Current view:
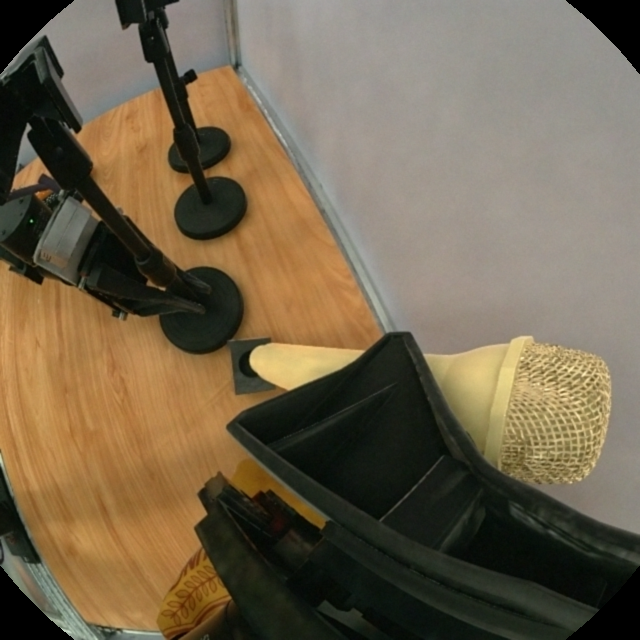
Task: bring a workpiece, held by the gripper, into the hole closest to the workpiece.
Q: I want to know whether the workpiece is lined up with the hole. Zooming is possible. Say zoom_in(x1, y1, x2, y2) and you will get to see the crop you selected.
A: zoom_in(230, 290, 330, 390)
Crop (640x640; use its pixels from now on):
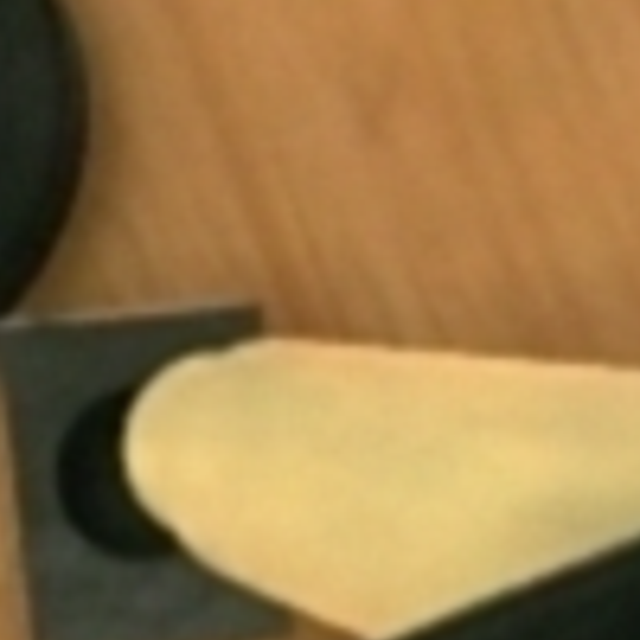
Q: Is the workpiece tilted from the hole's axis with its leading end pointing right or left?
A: Left
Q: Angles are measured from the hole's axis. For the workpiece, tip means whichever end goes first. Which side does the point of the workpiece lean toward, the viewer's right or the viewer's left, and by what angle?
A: The viewer's left, 10°
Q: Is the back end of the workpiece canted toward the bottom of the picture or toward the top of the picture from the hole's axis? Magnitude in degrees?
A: 0°
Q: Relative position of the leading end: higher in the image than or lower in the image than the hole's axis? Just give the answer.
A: Higher
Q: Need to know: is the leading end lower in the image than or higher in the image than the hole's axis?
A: Higher
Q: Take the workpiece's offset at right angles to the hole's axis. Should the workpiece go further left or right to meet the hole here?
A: left
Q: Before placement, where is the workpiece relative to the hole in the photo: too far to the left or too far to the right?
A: It's too far to the right.
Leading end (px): (208, 445)
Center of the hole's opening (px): (142, 474)
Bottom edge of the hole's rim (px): (144, 562)
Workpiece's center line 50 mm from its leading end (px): (383, 490)
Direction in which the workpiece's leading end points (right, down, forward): [-0.57, 0.02, 0.82]
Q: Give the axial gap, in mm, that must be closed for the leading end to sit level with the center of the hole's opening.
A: Hard to tell from nearly end-on: probably 26 to 55 mm. A look from the side would help.
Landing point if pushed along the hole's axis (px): (161, 423)
